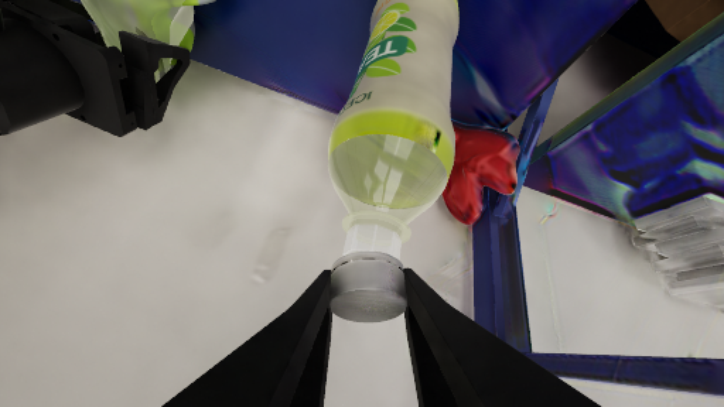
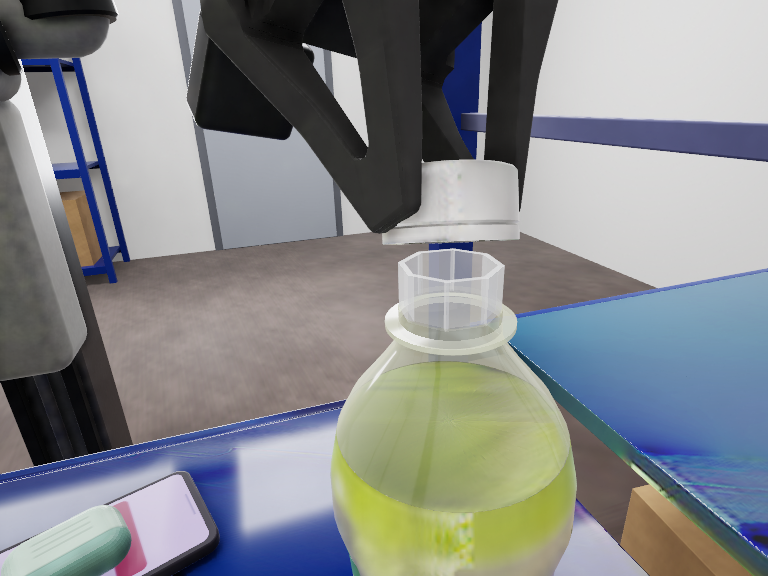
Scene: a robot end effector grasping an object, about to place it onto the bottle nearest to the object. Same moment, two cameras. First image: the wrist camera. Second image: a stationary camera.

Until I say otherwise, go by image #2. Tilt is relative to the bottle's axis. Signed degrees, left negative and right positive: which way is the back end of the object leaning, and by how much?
-3°

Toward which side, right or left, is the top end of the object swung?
left

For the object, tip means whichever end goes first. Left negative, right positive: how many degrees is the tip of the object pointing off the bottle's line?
3°

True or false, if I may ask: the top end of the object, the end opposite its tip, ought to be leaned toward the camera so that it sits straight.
True

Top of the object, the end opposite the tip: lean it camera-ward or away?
Camera-ward
